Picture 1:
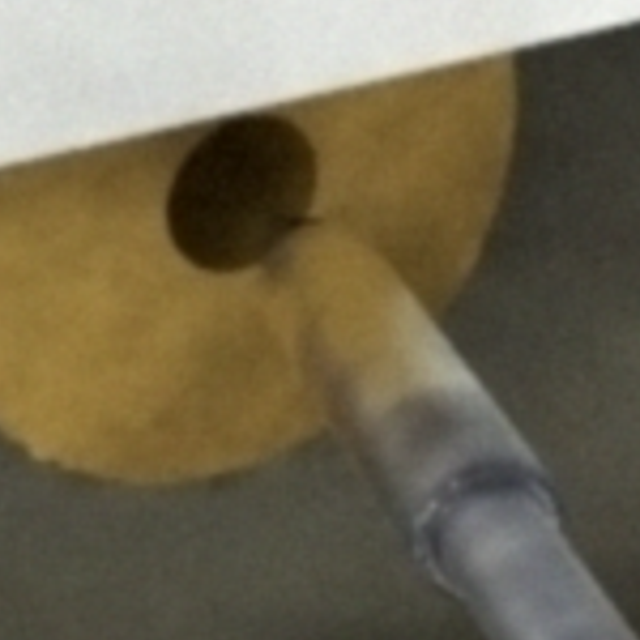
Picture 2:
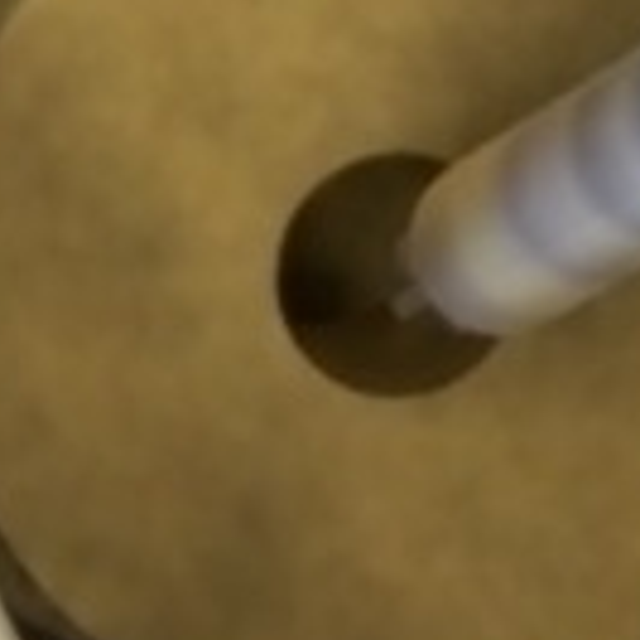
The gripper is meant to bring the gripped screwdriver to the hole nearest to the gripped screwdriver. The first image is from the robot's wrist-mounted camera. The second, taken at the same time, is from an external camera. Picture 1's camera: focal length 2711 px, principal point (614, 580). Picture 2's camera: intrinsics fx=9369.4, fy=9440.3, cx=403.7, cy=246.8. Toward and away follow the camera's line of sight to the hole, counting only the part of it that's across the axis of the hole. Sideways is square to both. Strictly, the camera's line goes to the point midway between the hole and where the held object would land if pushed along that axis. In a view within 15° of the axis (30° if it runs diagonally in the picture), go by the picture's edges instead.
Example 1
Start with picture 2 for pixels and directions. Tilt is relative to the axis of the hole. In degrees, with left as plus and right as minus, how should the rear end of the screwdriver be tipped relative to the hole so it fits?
+10.6°
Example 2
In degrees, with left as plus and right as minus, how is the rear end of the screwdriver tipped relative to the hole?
-10.6°
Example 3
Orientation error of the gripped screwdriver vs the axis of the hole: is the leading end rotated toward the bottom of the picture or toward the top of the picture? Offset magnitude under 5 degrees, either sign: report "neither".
Down
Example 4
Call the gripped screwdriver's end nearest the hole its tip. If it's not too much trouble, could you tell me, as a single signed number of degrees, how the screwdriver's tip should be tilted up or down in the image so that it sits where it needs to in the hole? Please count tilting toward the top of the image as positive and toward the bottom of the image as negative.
+19.7°
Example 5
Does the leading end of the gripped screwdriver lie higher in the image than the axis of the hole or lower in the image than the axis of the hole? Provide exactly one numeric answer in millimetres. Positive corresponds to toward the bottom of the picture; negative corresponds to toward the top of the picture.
0
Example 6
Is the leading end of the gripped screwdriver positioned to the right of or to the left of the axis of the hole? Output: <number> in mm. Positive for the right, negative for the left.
0
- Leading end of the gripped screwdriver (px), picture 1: (285, 230)
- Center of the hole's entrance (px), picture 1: (243, 194)
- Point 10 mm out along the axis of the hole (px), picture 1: (307, 249)
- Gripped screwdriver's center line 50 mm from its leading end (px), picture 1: (446, 465)
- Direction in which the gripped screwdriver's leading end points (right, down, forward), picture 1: [-0.31, -0.41, 0.86]
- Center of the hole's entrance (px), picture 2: (397, 275)
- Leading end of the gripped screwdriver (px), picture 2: (410, 297)
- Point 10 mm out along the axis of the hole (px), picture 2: (428, 301)
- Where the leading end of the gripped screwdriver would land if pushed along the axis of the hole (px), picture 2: (391, 281)
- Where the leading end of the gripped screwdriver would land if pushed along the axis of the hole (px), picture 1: (246, 197)
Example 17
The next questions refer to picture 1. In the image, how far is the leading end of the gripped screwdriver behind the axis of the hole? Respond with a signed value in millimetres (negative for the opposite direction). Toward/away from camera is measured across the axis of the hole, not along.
0
